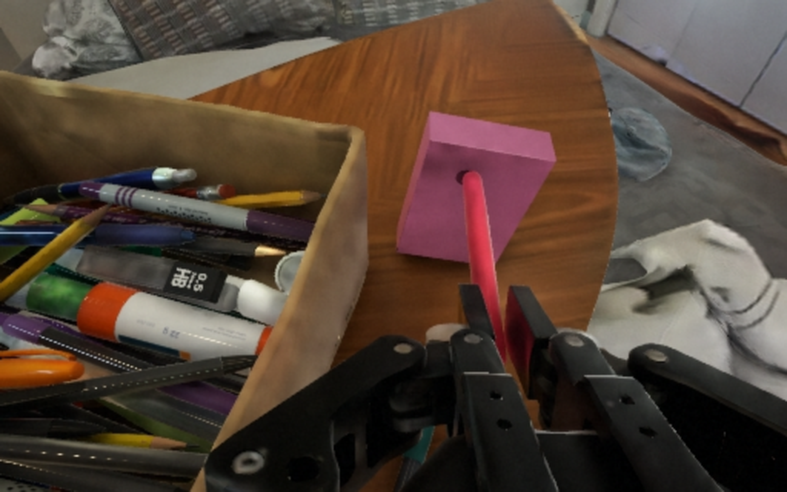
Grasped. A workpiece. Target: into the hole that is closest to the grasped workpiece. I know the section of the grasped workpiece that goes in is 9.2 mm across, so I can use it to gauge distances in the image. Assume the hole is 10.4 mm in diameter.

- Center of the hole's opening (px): [466, 177]
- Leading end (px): [471, 176]
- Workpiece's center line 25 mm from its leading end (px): [475, 212]
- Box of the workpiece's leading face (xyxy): [463, 169, 480, 182]
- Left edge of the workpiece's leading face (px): [462, 177]
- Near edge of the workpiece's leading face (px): [471, 169]
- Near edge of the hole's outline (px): [465, 169]
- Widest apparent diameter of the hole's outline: 21 px
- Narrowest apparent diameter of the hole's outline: 15 px
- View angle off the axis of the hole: 43.7 degrees
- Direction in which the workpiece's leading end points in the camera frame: [0.04, -0.73, 0.68]
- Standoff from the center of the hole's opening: 9.5 mm
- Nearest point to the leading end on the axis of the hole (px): [467, 191]
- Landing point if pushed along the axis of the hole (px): [470, 162]

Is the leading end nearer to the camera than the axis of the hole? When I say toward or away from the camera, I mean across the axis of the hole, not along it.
Yes

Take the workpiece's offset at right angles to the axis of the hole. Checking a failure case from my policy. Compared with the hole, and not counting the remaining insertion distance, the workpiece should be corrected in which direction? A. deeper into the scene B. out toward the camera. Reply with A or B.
A

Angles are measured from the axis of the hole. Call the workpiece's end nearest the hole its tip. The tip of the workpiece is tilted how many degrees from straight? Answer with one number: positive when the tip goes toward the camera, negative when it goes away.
-4.2°

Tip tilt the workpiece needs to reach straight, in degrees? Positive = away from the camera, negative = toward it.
-4.2°

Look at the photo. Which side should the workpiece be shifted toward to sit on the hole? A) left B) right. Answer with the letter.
A

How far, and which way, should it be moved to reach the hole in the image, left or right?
2.7 mm left

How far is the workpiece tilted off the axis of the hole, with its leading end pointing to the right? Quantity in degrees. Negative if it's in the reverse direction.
-1.4
